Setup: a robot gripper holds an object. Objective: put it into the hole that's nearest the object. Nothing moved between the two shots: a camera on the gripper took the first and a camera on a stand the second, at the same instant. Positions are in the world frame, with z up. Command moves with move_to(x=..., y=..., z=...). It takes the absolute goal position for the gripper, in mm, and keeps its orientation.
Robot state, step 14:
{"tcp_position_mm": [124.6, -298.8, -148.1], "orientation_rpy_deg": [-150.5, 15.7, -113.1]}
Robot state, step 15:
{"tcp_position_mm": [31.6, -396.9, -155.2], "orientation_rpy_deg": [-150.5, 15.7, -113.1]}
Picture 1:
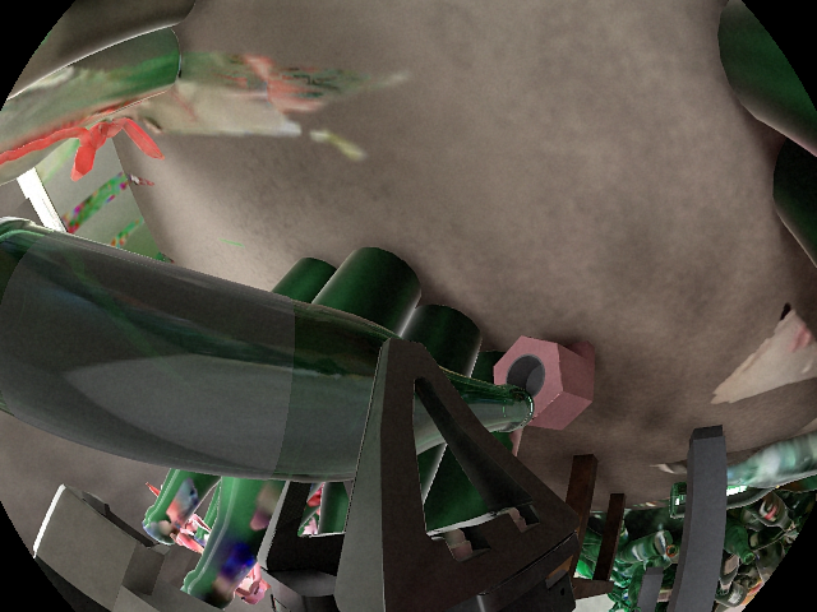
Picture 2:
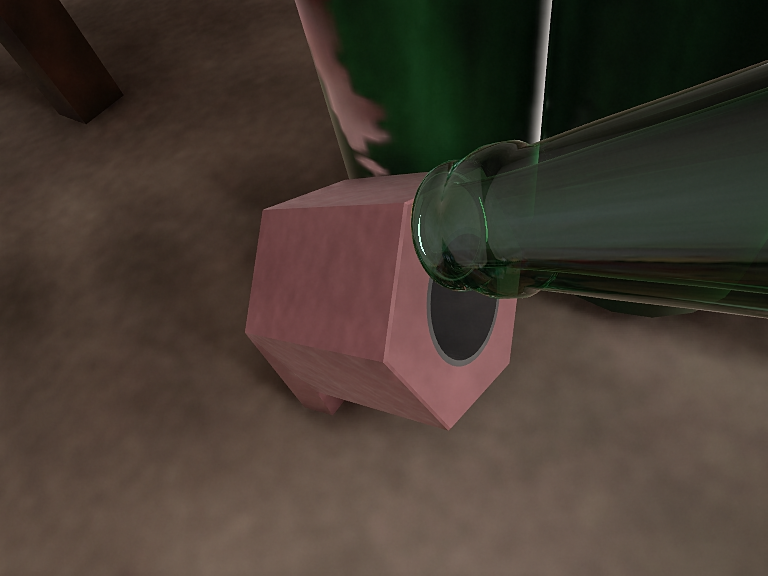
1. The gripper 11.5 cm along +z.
move_to(x=31.6, y=-396.9, z=-40.2)
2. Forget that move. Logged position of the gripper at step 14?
[124.6, -298.8, -148.1]
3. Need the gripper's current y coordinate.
-396.9 mm
